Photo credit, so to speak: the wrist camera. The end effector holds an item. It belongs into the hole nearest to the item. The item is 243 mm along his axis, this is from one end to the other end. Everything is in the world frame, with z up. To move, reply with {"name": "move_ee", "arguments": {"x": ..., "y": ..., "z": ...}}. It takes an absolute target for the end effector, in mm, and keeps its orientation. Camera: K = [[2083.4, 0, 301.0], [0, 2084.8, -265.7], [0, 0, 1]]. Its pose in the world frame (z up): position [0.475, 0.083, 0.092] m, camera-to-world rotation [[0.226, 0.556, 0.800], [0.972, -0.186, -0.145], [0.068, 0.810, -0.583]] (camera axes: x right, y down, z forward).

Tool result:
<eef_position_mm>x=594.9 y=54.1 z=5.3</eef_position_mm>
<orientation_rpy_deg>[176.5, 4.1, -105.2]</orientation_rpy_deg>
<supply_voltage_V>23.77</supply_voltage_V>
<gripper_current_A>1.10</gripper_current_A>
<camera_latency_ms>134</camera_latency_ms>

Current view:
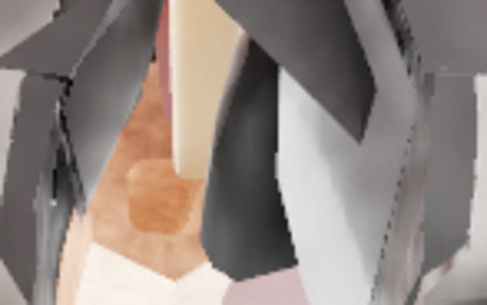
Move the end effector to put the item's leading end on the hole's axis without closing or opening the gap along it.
{"name": "move_ee", "arguments": {"x": 593.4, "y": 50.7, "z": 9.0}}
